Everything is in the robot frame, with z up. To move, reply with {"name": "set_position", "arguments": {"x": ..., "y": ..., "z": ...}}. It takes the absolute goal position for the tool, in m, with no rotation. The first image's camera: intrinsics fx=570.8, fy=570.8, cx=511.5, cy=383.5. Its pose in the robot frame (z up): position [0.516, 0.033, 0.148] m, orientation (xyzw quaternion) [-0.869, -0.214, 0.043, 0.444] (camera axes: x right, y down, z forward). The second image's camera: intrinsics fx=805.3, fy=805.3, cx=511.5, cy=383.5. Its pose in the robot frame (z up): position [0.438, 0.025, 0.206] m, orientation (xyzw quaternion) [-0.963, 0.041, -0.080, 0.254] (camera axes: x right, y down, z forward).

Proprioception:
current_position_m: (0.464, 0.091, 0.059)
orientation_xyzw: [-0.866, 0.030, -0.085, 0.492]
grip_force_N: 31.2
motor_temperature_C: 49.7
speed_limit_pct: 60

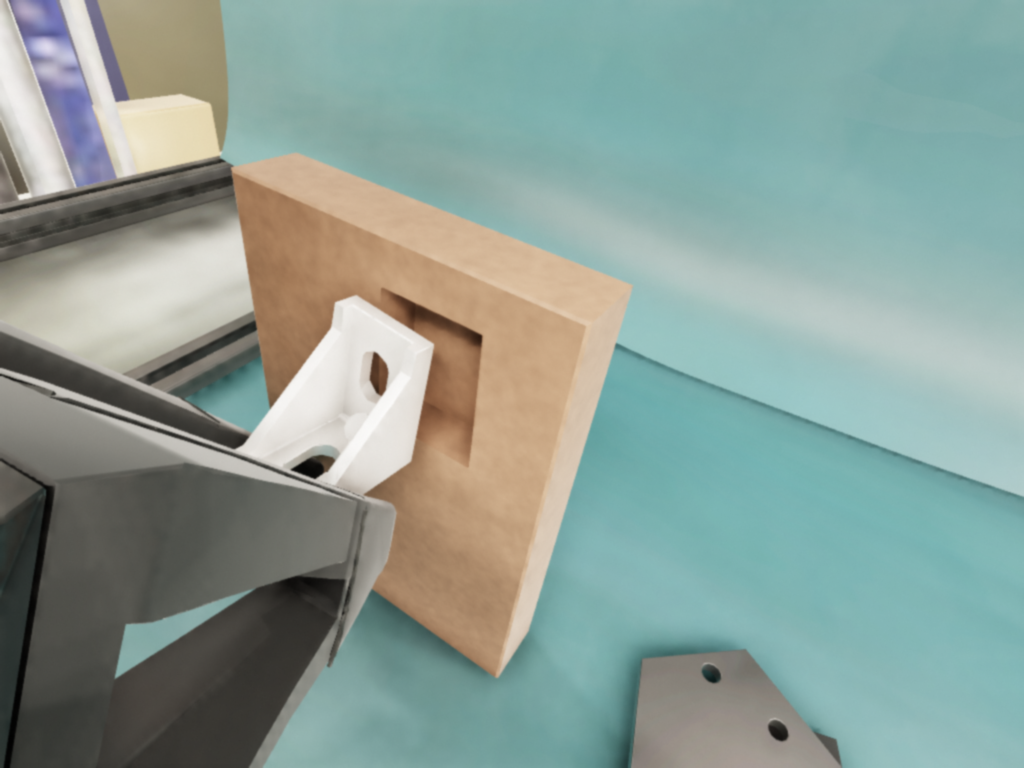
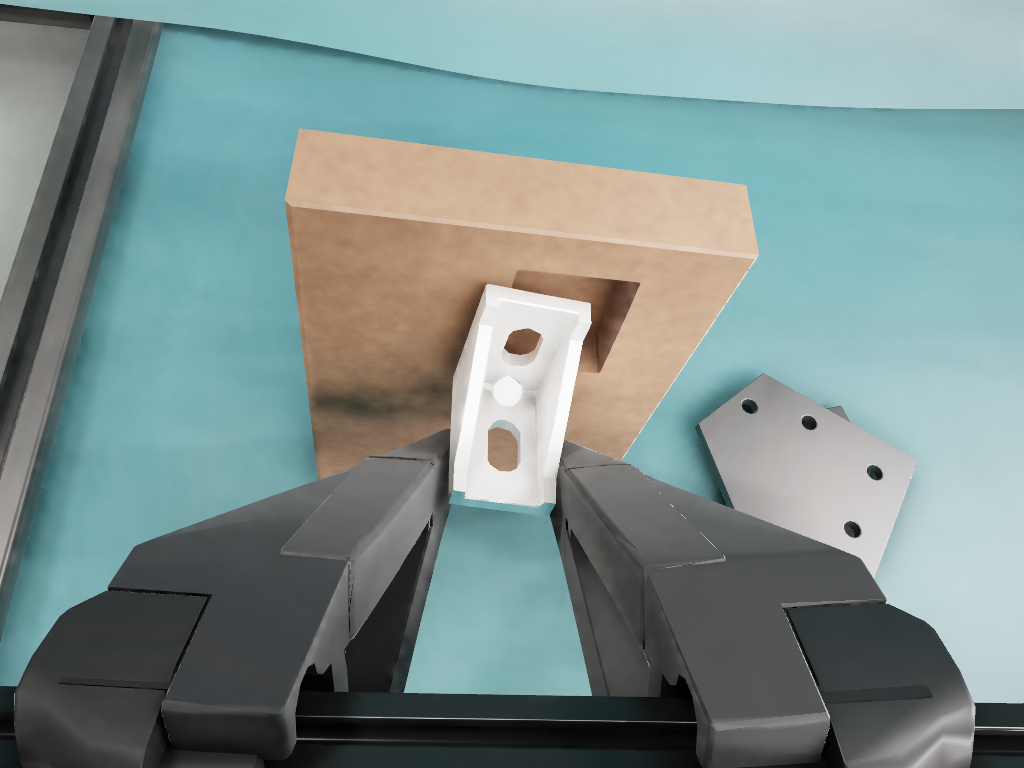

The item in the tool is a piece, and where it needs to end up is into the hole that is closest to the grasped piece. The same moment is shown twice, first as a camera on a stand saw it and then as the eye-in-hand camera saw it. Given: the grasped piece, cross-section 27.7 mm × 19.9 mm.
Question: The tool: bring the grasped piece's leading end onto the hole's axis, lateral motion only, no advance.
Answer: {"name": "set_position", "arguments": {"x": 0.471, "y": 0.090, "z": 0.061}}
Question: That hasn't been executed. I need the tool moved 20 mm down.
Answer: {"name": "set_position", "arguments": {"x": 0.464, "y": 0.091, "z": 0.039}}
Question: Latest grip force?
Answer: 31.2 N
